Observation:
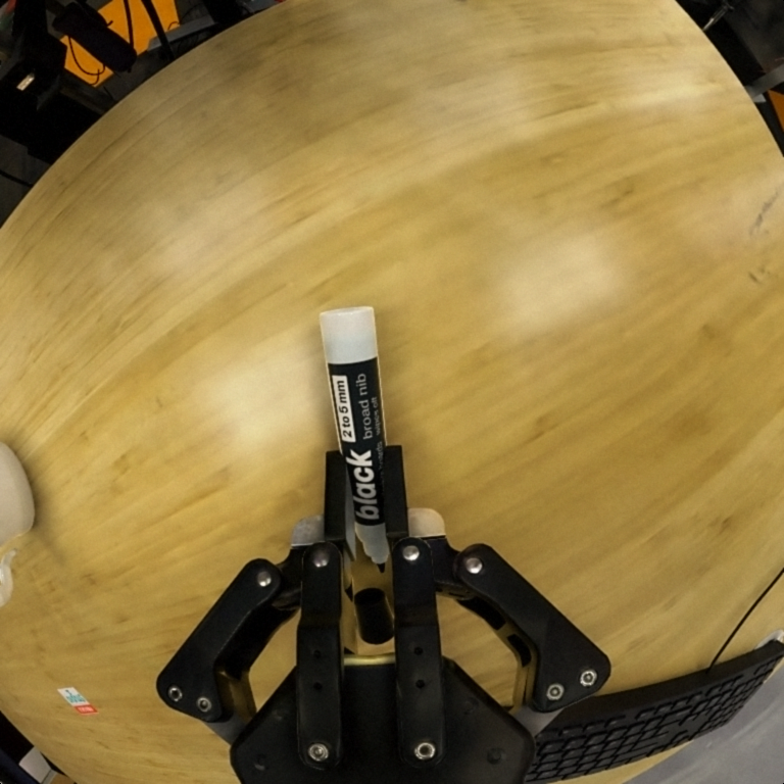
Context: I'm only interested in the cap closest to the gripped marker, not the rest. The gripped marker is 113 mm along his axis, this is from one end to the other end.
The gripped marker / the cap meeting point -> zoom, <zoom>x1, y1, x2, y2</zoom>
<zoom>320, 500, 450, 630</zoom>
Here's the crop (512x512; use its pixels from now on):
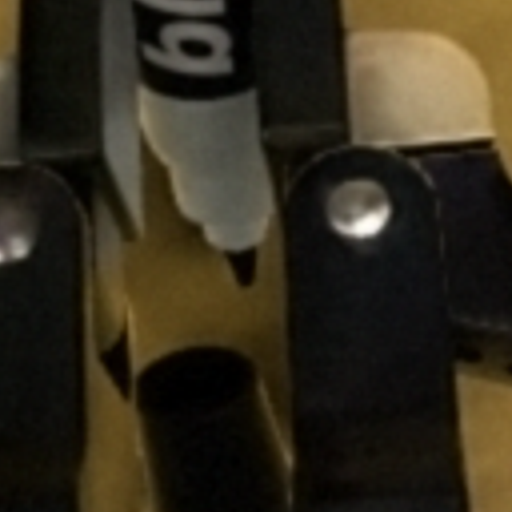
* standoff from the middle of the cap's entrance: 13.7 mm
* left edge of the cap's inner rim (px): (140, 393)
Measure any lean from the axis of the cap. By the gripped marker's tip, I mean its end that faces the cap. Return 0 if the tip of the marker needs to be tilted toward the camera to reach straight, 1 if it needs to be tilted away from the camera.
0
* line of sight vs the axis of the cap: 53°
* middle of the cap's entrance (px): (194, 382)
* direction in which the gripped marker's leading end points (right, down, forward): [0.09, 0.95, 0.30]
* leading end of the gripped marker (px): (244, 278)
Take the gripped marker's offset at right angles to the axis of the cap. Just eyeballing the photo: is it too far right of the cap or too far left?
It's too far right.
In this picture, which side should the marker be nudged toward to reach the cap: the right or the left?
It should be nudged toward the left.
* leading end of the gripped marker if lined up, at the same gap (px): (172, 291)
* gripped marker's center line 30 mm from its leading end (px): (213, 73)
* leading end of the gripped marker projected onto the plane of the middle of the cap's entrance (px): (264, 370)
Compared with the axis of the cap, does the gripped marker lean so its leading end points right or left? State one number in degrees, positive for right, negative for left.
-2
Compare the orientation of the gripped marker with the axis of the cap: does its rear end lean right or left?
right
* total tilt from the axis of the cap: 11°
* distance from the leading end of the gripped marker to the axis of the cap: 8.4 mm
